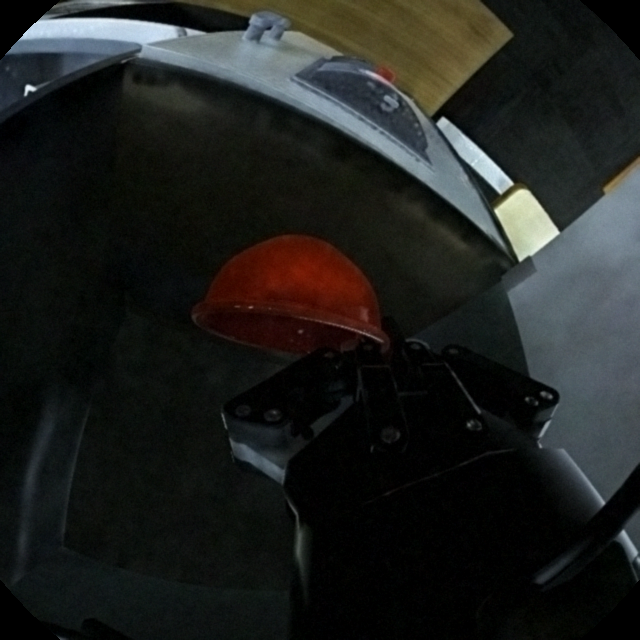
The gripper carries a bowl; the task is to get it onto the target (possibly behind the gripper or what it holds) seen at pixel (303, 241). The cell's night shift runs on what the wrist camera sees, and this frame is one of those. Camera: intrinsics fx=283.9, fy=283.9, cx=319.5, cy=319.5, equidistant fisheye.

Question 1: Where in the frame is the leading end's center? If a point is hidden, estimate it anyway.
[302, 255]
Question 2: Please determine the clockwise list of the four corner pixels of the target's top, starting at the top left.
[125, 59], [519, 269], [393, 347], [117, 241]
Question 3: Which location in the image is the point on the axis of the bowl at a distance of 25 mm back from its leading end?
[296, 292]
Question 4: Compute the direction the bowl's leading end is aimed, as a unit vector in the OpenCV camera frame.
[0.13, -0.96, 0.26]
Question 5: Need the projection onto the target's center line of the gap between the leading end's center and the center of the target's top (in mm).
14.7
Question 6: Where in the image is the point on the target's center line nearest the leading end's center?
[300, 256]
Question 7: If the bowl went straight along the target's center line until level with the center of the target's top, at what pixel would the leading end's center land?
[306, 239]
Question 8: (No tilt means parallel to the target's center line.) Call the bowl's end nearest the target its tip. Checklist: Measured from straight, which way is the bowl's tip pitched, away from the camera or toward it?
The tip is pitched 18° toward the camera.
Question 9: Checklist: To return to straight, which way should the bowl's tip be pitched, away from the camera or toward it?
The tip should be pitched 18° away from the camera.
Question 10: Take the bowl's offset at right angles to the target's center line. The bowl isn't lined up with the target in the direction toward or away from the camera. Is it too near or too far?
Too near
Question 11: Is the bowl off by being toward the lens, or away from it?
Toward the lens, 2.1 mm.
